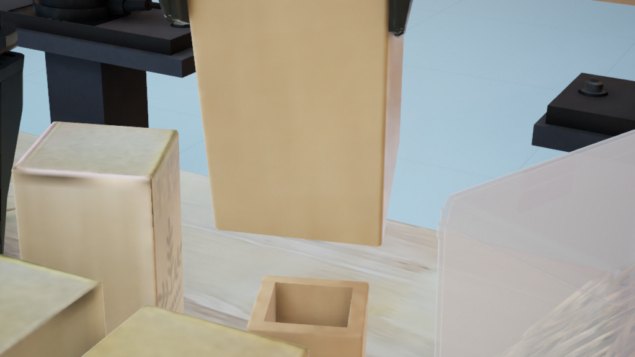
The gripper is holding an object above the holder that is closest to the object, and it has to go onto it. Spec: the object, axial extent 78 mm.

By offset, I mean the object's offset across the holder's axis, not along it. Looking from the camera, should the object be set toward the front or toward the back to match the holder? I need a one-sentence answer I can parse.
It should be set toward the back.
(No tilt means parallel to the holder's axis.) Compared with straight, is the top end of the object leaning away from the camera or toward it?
Toward
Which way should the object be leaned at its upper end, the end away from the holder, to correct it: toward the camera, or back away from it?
Back away from it
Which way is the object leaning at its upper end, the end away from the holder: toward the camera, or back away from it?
Toward the camera
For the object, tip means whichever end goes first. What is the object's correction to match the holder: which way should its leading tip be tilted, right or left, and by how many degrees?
Left, 3 degrees
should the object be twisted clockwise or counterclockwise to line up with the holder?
counterclockwise
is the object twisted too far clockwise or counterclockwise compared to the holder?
clockwise
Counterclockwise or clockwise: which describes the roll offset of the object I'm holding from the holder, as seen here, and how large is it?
Clockwise, 4°.
